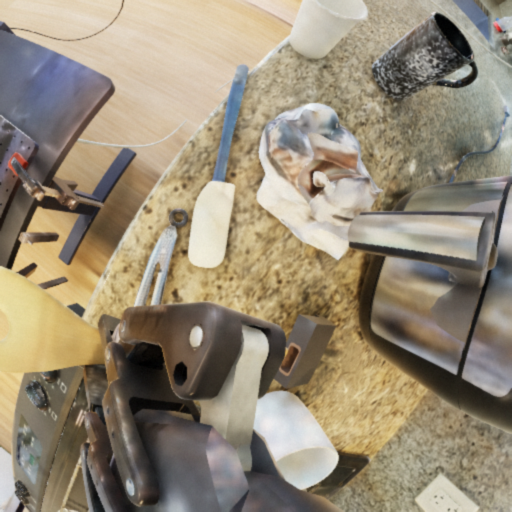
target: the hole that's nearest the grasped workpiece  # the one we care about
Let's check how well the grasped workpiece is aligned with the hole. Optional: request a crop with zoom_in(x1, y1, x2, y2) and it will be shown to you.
zoom_in(240, 300, 340, 400)
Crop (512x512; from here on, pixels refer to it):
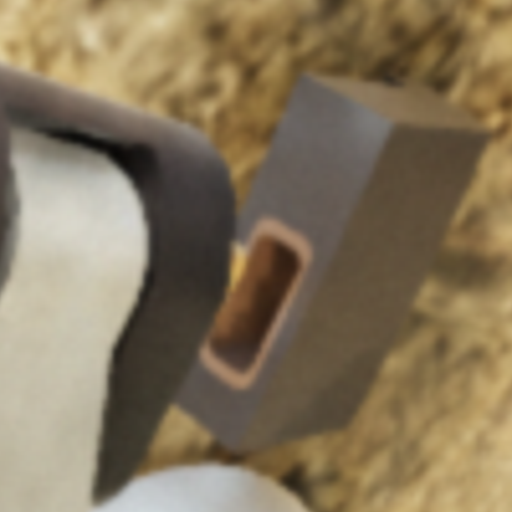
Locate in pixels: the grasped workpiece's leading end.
(216, 292)
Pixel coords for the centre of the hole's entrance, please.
(253, 304)
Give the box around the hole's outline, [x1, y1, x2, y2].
[204, 227, 305, 379]
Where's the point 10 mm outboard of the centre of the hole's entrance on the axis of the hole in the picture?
(226, 306)
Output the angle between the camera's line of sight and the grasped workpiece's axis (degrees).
32
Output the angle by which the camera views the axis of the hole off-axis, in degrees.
36
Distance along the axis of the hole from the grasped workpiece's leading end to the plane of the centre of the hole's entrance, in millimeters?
10 mm
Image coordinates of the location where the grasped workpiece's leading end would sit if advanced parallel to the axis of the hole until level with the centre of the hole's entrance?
(243, 290)
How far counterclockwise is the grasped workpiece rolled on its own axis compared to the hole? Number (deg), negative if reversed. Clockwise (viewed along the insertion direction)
0
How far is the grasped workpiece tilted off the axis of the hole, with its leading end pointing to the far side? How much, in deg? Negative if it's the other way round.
6
